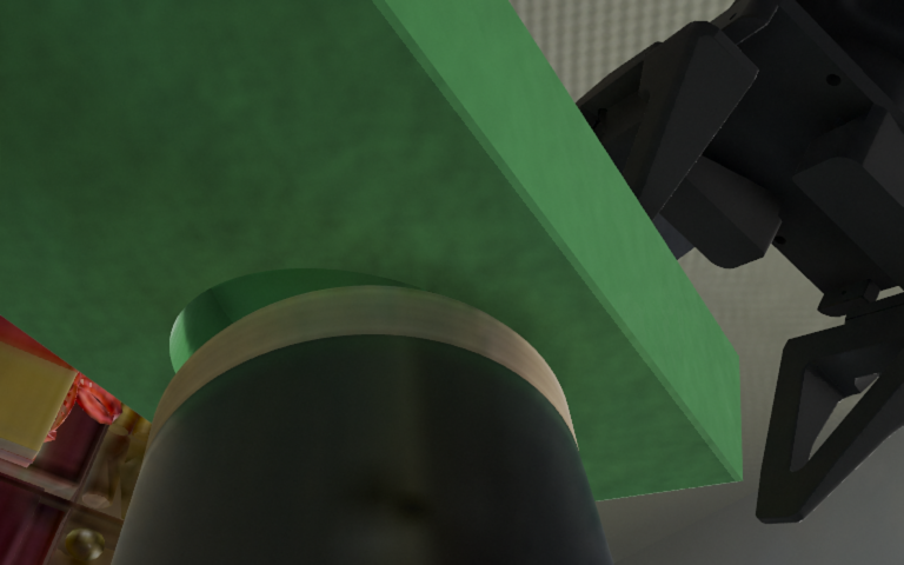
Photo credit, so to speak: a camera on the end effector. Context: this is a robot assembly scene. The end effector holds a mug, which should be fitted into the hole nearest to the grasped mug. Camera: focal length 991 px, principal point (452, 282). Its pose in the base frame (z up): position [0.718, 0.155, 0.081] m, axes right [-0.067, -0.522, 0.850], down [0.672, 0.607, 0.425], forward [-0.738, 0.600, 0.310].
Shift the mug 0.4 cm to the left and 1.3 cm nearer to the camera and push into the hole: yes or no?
No. That move goes the wrong way. Tilt the mug's back end 9° to the left and 20° further from the camera, pivoting on its leading end. Move the mug 0.4 cm to the left and 1.3 cm further from the camera. Then slide it straight in.
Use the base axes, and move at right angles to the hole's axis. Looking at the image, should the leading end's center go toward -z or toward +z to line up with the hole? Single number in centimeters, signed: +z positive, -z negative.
0.1
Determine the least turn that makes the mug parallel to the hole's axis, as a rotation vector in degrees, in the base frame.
[0, 3, 22]
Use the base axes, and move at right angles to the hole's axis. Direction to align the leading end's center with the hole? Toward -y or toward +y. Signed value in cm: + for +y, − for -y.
1.4
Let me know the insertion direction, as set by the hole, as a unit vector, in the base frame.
[-0.98, -0.17, 0.00]
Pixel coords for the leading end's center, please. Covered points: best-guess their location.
(363, 447)
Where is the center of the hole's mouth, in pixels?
(358, 392)
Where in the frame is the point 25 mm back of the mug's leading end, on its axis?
(364, 549)
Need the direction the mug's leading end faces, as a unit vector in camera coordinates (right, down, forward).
[-0.08, -0.55, 0.83]
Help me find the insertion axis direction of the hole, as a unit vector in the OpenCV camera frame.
[0.16, -0.77, 0.62]
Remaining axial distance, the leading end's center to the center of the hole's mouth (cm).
1.9 cm
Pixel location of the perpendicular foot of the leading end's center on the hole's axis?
(337, 474)
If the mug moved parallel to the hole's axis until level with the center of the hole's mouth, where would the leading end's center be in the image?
(384, 362)
